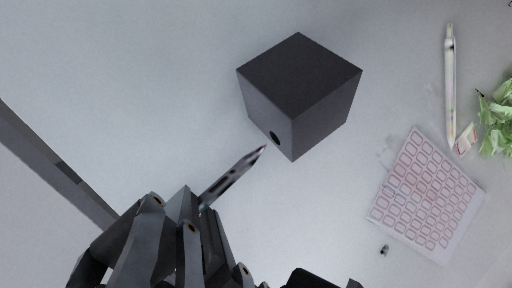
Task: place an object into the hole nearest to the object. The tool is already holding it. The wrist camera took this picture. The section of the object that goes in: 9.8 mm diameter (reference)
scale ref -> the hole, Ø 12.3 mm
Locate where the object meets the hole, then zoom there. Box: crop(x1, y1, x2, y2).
crop(200, 100, 300, 200)
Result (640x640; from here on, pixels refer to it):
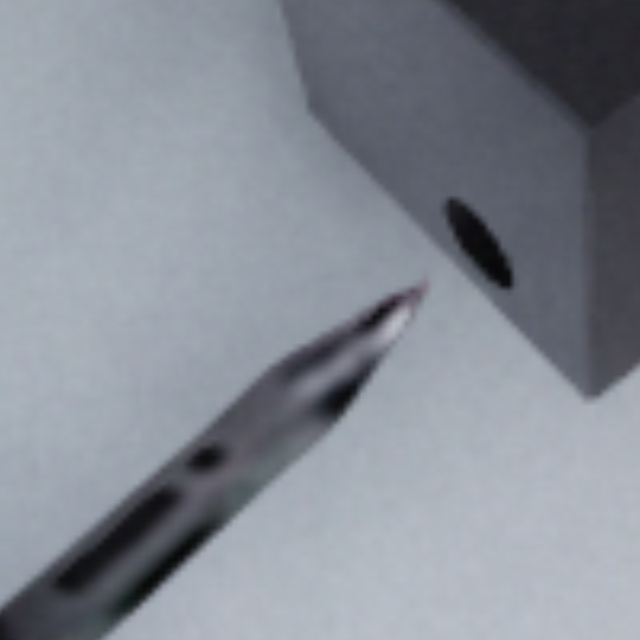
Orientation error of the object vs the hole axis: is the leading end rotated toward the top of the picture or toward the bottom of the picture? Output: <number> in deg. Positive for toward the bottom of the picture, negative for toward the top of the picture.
-6
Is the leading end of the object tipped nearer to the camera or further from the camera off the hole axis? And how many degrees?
11° nearer
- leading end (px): (428, 282)
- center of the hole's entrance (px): (478, 244)
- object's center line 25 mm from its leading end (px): (260, 433)
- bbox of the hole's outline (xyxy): [444, 198, 514, 289]
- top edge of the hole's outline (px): (446, 198)
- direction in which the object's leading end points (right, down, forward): [0.75, -0.67, 0.03]
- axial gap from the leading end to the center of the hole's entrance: 7.3 mm
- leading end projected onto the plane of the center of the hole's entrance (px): (480, 246)
